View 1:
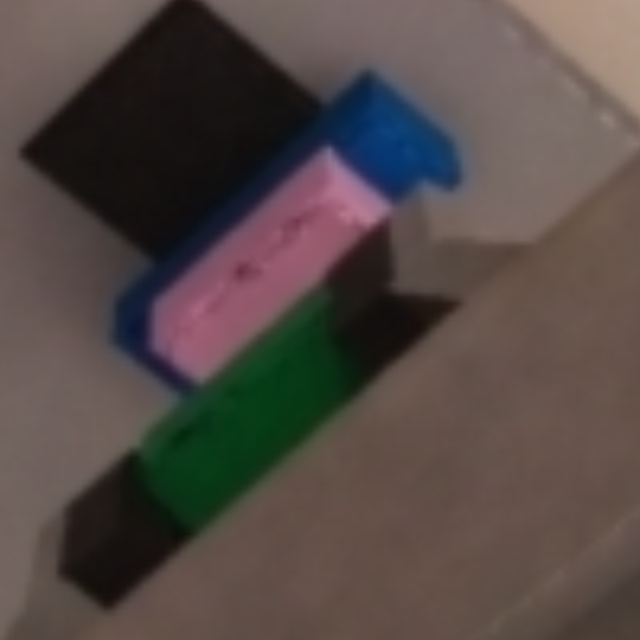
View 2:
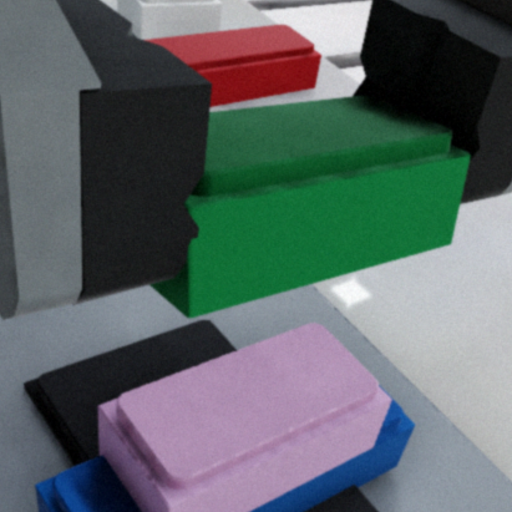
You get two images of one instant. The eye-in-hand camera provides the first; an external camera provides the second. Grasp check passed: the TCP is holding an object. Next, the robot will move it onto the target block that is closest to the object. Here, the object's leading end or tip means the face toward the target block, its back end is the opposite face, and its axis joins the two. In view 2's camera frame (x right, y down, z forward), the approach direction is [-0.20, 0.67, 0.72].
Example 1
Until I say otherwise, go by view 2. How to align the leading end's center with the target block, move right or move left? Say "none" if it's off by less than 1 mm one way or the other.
none
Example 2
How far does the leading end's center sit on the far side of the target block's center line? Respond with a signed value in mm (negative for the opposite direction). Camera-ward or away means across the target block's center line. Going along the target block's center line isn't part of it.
2.4
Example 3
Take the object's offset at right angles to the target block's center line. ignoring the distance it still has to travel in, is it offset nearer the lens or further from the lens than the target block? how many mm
further from the lens, 2.4 mm
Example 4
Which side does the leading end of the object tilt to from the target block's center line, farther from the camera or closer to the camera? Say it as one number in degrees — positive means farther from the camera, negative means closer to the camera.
-11
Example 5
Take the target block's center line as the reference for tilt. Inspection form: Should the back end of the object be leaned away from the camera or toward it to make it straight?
The back end should be leaned 11° toward the camera.
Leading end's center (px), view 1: (293, 395)
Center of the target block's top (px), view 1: (286, 315)
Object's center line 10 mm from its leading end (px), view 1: (286, 437)
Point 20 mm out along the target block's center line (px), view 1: (293, 416)
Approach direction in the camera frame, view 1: [0.03, -0.43, 0.90]
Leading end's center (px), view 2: (287, 244)
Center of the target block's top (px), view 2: (255, 391)
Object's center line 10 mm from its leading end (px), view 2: (294, 144)
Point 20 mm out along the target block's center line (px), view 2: (282, 253)
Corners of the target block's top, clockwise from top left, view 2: (109, 394), (318, 317), (386, 387), (174, 485)
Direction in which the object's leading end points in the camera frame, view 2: [-0.10, 0.81, 0.58]
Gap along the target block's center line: 19.6 mm
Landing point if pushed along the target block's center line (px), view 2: (260, 377)
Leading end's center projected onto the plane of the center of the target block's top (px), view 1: (287, 298)
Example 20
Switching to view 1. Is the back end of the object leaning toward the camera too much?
Yes
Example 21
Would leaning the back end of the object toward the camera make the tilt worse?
Yes
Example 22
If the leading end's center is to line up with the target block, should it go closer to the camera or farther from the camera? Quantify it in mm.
2.4 mm farther
